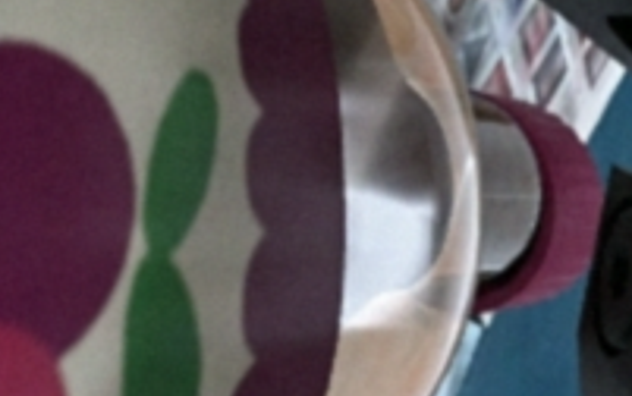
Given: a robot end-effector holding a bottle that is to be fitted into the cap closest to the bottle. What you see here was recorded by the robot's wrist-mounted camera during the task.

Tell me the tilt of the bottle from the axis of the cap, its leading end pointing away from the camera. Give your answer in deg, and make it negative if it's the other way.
2
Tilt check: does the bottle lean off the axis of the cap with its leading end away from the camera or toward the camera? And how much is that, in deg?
2 deg away
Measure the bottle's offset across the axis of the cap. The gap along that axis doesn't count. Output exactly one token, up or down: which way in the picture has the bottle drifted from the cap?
up
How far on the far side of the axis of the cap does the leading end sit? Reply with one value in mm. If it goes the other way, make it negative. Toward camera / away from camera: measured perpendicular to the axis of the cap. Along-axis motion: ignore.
-2.3
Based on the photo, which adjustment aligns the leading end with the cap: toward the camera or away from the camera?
Away
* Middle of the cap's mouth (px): (452, 197)
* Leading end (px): (452, 184)
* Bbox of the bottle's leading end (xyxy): [372, 90, 541, 282]
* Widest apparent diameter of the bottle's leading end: 193 px
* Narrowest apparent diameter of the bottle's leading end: 167 px
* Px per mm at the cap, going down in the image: 7.4
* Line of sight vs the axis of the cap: 28 deg
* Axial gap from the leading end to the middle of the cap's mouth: 4.1 mm
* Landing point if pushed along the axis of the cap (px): (466, 184)
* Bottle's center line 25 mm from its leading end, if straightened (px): (351, 185)
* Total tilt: 2 deg
